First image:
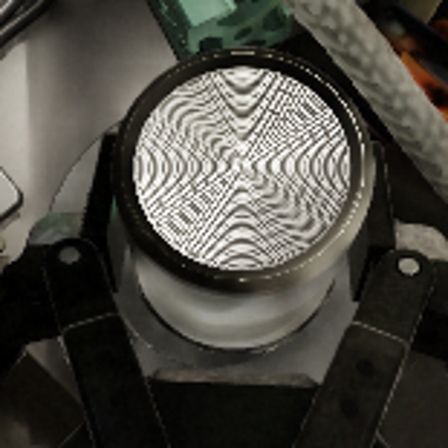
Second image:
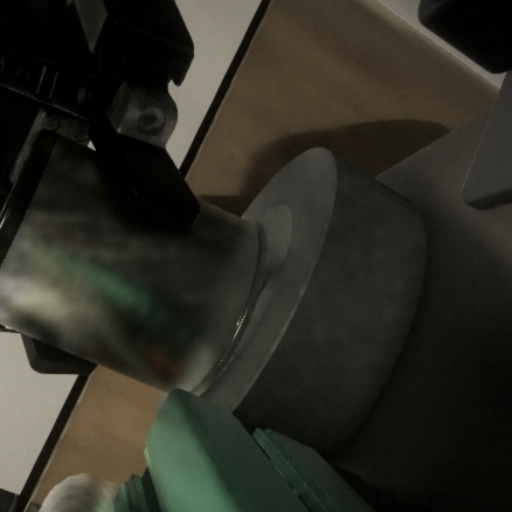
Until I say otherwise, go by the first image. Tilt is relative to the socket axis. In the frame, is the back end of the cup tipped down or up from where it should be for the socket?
up
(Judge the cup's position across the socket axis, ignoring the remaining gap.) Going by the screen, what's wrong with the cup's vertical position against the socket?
It's high
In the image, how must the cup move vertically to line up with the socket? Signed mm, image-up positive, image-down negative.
-2.0 mm
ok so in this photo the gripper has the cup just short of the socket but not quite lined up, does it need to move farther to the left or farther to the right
farther to the left
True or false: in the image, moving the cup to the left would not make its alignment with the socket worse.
True
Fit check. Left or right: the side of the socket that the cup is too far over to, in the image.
Right
